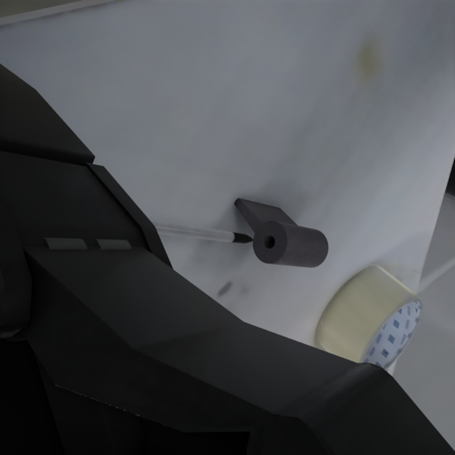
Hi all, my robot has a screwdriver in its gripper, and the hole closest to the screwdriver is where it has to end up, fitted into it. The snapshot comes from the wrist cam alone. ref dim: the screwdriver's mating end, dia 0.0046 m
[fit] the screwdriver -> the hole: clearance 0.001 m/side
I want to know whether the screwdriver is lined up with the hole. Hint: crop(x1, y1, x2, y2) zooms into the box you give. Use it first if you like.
crop(200, 180, 320, 300)
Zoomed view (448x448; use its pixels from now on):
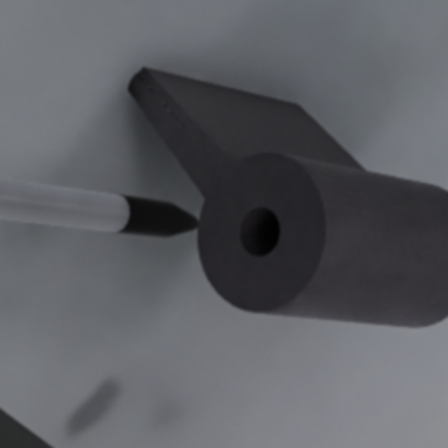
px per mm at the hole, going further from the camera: 6.0

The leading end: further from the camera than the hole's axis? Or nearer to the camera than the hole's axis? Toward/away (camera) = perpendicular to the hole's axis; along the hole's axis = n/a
nearer

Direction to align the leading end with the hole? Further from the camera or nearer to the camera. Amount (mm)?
further, 6.0 mm
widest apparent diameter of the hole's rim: 49 px
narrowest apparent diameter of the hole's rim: 39 px
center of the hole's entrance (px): (259, 231)
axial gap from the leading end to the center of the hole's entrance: 21.4 mm
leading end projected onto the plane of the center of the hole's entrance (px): (296, 238)
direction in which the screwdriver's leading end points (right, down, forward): [0.65, 0.10, 0.75]
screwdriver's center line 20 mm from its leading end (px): (86, 209)
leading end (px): (194, 223)

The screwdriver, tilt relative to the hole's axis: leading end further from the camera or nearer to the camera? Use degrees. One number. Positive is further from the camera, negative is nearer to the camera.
1
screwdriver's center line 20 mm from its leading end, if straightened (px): (85, 207)
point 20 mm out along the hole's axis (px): (164, 217)
